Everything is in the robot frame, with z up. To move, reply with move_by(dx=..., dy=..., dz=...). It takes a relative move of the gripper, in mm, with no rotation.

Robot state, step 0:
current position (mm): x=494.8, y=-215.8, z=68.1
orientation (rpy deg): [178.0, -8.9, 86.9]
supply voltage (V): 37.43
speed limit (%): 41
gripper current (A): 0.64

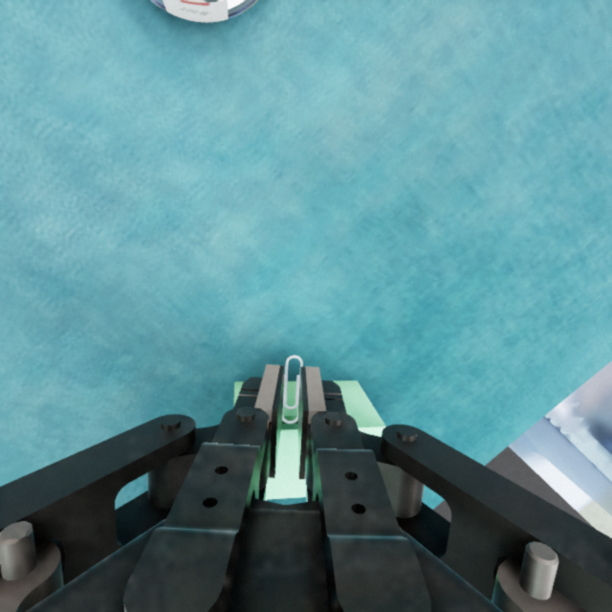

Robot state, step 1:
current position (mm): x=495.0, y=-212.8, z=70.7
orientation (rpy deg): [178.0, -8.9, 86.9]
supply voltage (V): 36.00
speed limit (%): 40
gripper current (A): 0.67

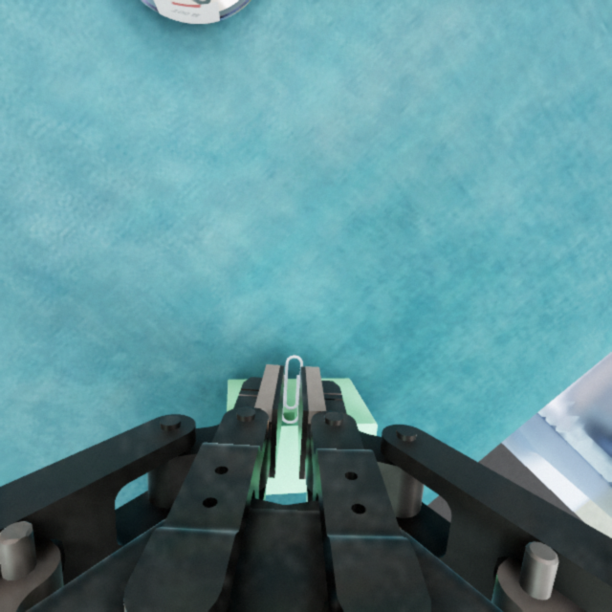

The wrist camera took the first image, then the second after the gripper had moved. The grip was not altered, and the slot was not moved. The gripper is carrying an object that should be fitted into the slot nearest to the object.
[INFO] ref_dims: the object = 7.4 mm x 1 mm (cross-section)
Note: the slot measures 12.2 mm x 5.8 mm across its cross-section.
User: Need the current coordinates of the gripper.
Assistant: x=495.0, y=-212.8, z=70.7
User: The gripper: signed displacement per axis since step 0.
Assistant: x=0.2, y=3.0, z=2.6
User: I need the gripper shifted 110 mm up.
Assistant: move_by(dx=0.0, dy=0.0, dz=110.0)
